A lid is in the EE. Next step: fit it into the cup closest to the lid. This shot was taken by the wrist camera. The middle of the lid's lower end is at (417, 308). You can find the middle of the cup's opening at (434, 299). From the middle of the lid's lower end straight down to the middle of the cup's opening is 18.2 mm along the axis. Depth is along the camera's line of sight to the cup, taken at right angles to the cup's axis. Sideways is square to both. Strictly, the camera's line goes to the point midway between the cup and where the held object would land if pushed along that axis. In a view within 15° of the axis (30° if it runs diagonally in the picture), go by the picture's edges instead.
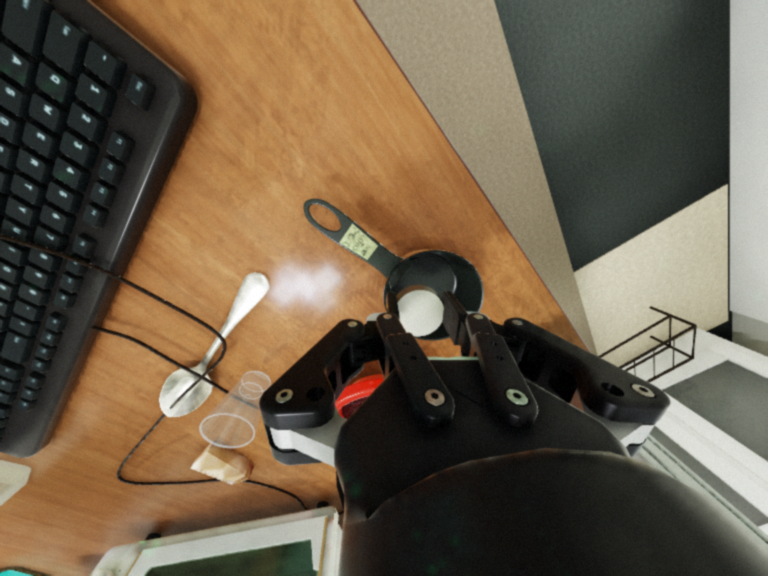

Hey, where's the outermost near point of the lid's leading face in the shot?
(405, 287)
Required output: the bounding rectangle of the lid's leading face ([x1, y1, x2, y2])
[392, 284, 441, 330]
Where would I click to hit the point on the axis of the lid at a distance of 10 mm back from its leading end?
(419, 313)
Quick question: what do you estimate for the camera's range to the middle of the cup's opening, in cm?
19.5 cm
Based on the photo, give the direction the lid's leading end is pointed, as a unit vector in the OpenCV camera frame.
[-0.02, -0.29, 0.96]
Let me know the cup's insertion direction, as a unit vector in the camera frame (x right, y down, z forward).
[-0.07, -0.40, 0.92]
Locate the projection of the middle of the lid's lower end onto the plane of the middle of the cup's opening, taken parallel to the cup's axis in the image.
(412, 298)
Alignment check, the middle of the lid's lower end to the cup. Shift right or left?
Right
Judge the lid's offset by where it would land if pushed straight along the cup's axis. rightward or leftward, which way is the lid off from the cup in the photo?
leftward
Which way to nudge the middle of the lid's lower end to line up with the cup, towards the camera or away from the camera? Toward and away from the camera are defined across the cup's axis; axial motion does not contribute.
Away
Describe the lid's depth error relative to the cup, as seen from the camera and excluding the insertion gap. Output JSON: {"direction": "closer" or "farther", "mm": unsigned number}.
{"direction": "closer", "mm": 11.0}
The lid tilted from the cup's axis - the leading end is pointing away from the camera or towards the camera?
Away
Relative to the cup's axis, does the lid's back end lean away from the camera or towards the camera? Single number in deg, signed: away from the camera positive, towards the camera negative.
-7.4
